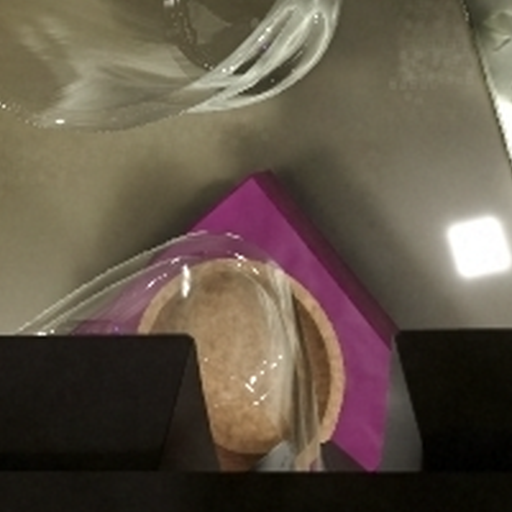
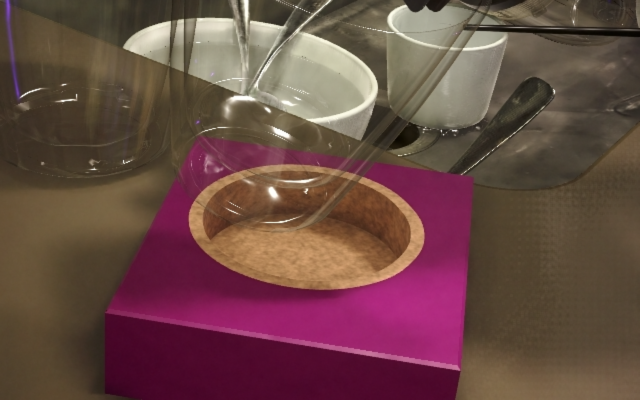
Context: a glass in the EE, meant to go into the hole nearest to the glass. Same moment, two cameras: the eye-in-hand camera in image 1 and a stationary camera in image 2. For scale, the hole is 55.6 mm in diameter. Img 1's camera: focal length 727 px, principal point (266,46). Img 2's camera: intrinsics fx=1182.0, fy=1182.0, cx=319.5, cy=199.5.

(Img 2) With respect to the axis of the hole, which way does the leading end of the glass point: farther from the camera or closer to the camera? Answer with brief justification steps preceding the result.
If it were straight, the glass would be seen about 61° from end-on
It's seen about 51° from end-on
Its rear end leans 61 - 51 = 10° closer to the camera, so its leading end points farther from the camera
Answer: Farther
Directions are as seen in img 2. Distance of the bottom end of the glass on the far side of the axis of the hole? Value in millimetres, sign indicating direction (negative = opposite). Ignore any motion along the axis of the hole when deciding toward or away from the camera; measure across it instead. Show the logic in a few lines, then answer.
Img 2: leading end at (251,176), hole at (307,222)
Img 1: leading end at (216,304), hole at (234,371)
Let g be the gap along the axis, d the offset away from img 2's camera, and s the offset to the right in img 2
s ≈ -15.9 mm
In img 2 it looks 10.9 mm out along the axis: 0.85 g + 0.52 d + 0.02 s = 10.9
In img 1 it looks -8.8 mm out along the axis: 0.39 g - 0.92 d + 0.01 s = -8.8
Solving: g = 5.9 mm, d = 11.9 mm
Answer: 11.9
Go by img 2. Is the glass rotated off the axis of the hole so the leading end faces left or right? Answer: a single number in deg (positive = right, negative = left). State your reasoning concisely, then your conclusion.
Leading end at (251,176)
50 mm back along its center line: (309,29)
If it were straight, that would be at (264,3)
The difference has a component of 47.1 px right
At about 4.03 px/mm, that's 47.1 / 4.03 = 11.7 mm
Its rear end leans asin(11.7 / 50) = 14° that way, so its leading end points left
Answer: -14
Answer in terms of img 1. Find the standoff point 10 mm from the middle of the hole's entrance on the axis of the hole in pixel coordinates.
(224,382)
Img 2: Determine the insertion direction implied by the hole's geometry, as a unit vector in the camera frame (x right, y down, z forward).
[-0.09, 0.86, 0.50]
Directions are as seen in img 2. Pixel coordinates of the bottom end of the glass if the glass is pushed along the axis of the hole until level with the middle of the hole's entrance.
(250,194)
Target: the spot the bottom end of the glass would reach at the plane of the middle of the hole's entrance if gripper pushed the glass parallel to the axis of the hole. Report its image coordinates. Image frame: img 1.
(222,300)
